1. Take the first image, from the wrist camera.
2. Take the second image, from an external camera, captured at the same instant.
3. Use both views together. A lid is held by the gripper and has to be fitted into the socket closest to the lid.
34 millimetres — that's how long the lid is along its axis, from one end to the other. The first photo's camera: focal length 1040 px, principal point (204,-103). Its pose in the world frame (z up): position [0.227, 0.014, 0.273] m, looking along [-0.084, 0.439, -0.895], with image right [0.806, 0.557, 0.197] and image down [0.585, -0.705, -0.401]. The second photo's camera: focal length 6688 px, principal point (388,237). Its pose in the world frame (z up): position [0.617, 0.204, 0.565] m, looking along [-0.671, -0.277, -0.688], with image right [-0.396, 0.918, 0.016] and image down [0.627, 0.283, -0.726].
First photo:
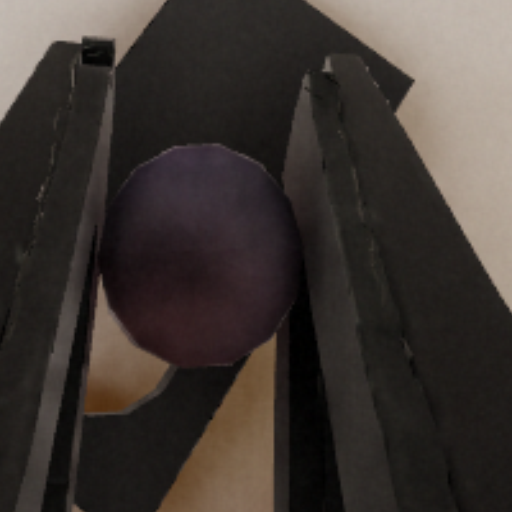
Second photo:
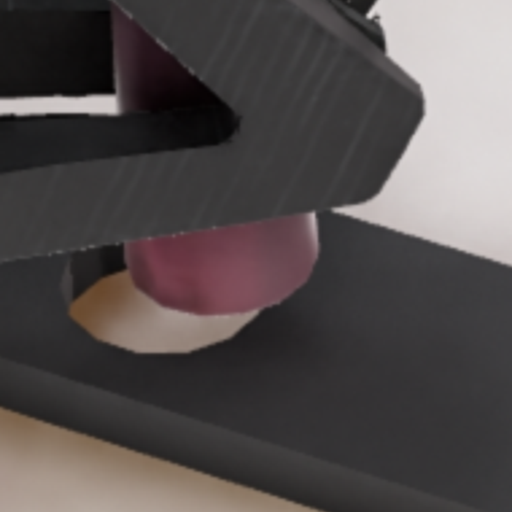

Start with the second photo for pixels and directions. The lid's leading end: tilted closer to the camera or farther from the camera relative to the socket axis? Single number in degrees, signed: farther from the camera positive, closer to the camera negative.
-7

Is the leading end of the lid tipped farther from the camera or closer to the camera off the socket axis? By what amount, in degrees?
closer, 7 deg

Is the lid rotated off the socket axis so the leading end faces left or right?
right

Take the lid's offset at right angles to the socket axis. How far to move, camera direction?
6 mm away from the camera.

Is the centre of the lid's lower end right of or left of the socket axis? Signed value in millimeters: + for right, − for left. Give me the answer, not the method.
5

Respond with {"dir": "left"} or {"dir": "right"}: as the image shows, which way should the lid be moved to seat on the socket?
{"dir": "left"}

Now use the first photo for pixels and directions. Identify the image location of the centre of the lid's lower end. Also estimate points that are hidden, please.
(182,270)

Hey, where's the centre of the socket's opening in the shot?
(107,316)

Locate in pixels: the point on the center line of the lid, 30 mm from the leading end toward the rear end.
(199,253)

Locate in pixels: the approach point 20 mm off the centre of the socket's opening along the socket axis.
(133,307)

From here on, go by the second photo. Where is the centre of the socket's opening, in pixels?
(164,283)

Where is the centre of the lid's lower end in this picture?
(223,266)

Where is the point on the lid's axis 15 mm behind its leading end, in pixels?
(211,124)

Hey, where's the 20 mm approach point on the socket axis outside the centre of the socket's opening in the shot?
(162,114)

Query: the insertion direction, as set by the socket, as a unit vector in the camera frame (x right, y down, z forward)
[-0.02, 0.73, 0.69]

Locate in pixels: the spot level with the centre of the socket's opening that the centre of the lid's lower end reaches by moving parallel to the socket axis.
(223,328)

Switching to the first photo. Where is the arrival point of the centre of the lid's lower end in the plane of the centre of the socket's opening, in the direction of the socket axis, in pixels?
(170,275)

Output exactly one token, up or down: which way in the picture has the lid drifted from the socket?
up

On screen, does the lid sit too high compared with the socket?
Yes
